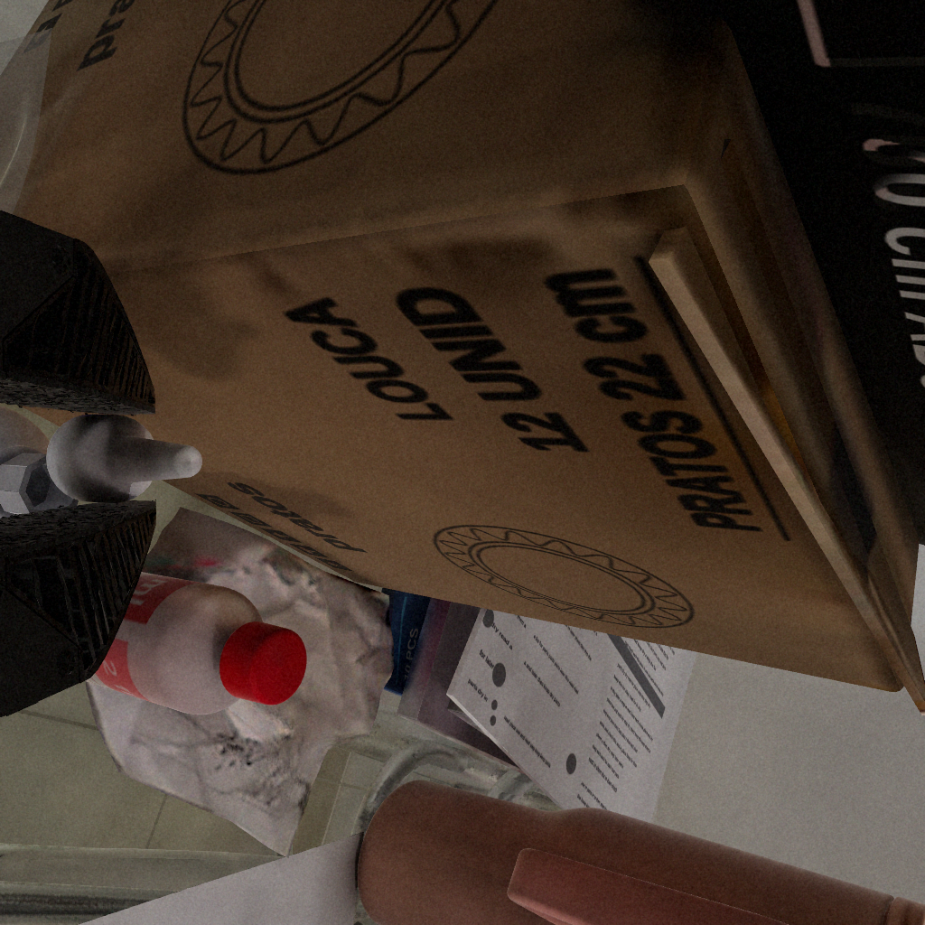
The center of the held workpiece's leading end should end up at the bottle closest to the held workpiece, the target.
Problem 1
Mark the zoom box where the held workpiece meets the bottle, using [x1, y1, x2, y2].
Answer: [0, 350, 360, 710]
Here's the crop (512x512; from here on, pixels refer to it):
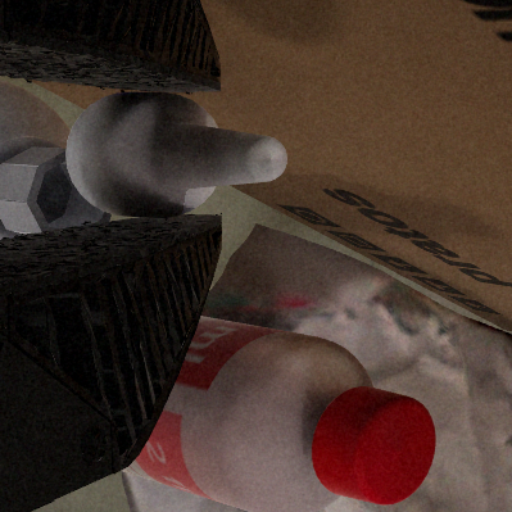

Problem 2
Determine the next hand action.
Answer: Tilt the held workpiece's tail end 6° away from the camera, pivoting on its leading end. Move the held workpiece 7 mm down in the image and 5 mm towards the camera. Then push it straight on.
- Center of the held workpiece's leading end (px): [126, 154]
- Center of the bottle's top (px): [73, 196]
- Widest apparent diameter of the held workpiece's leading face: 124 px
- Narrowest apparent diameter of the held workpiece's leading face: 122 px
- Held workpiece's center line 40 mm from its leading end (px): [261, 158]
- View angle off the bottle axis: 29°
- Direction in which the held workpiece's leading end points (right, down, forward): [-0.75, -0.02, 0.66]
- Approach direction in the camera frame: [-0.82, -0.03, 0.58]
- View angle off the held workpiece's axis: 25°
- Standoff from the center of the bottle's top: 6 mm
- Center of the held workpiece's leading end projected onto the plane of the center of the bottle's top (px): [106, 153]
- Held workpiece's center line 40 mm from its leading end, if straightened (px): [289, 162]
